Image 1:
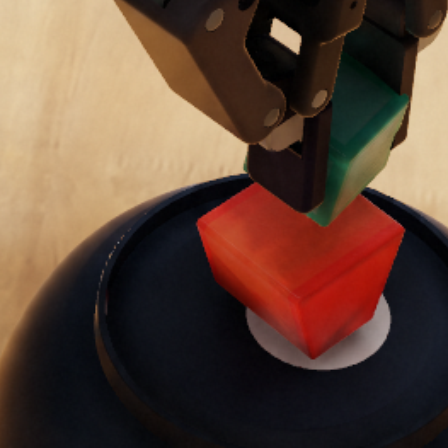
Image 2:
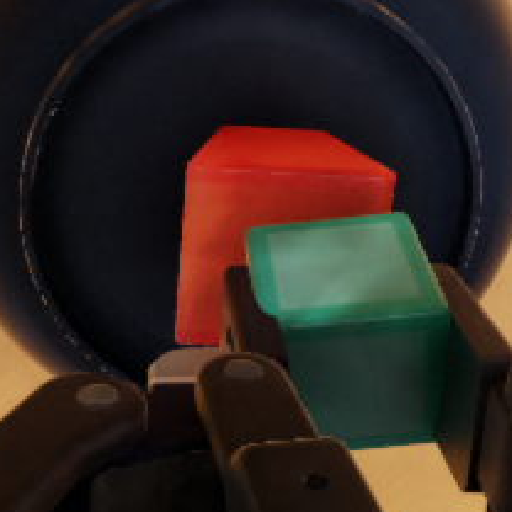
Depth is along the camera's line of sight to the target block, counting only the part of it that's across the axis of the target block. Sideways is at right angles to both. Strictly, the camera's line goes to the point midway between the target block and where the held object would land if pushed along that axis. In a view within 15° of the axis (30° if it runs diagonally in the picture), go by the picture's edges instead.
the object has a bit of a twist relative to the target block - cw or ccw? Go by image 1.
ccw
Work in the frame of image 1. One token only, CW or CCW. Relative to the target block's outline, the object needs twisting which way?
CW
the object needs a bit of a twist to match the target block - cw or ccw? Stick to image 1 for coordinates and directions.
cw
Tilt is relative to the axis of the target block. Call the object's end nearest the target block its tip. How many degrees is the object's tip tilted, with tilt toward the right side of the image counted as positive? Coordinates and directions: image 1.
-7.2°
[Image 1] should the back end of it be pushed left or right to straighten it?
left
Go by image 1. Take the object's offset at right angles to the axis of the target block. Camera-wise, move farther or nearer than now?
Nearer
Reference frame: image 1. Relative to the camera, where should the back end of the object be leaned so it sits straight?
Away from the camera
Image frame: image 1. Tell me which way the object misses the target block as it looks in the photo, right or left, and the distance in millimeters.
Right, 2 millimeters
